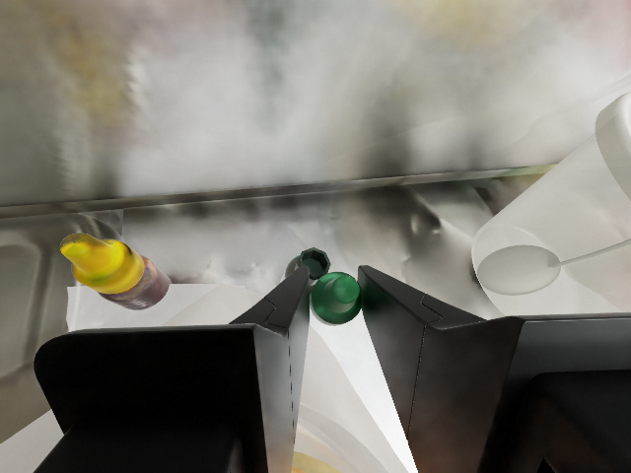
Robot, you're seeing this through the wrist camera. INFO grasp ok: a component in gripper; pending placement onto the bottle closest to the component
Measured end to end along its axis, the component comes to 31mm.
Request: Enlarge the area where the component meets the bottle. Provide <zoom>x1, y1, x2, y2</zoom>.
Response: <zoom>210, 190, 430, 410</zoom>
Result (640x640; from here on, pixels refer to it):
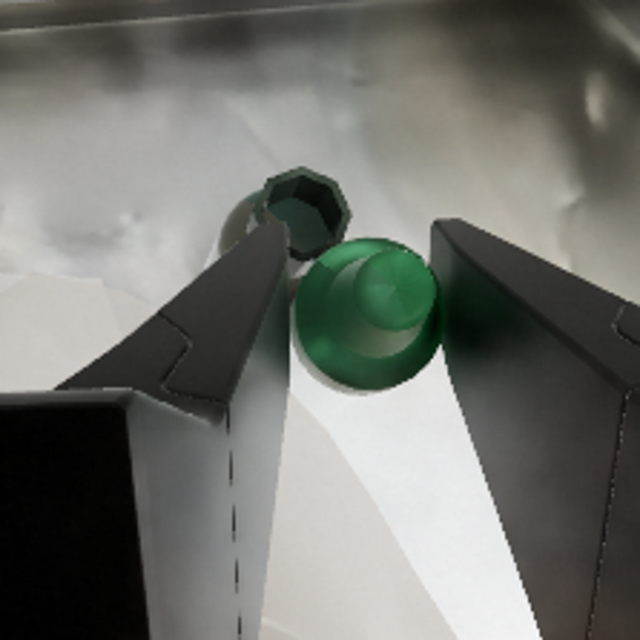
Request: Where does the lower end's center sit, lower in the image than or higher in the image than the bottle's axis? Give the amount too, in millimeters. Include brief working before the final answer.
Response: Lower end at [359, 322], bottle at [302, 212]
Gap along the axis ≈ 5.1 mm
Pushed straight on, it lands at [351, 328]
Its miss has a component of 114.0 px toward the bottom of the picture
Scale that way ≈ 6.36 px/mm
Offset = 114.0 / 6.36 = 17.9 mm
Final answer: 17.9 mm lower
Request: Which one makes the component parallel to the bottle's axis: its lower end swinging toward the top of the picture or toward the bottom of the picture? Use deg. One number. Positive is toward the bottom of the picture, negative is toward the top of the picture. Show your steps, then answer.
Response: Lower end at [359, 322]
30 mm back along its center line: [381, 285]
If it were straight, that would be at [422, 272]
The difference has a component of 13.0 px toward the bottom of the picture
At about 9.12 px/mm, that's 13.0 / 9.12 = 1.4 mm
Its top leans asin(1.4 / 30) = 3° that way, so its lower end points toward the top of the picture
Final answer: 3
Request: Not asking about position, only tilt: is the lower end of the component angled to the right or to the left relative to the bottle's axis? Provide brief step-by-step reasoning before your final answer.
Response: Lower end at [359, 322]
30 mm back along its center line: [381, 285]
If it were straight, that would be at [422, 272]
The difference has a component of 41.2 px to the left
At about 8.9 px/mm, that's 41.2 / 8.9 = 4.6 mm
Its top leans asin(4.6 / 30) = 9° that way, so its lower end points to the right
Final answer: right
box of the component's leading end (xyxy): [289, 253, 428, 396]
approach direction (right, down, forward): [-0.17, 0.40, 0.90]
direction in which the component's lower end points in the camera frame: [-0.02, 0.37, 0.93]
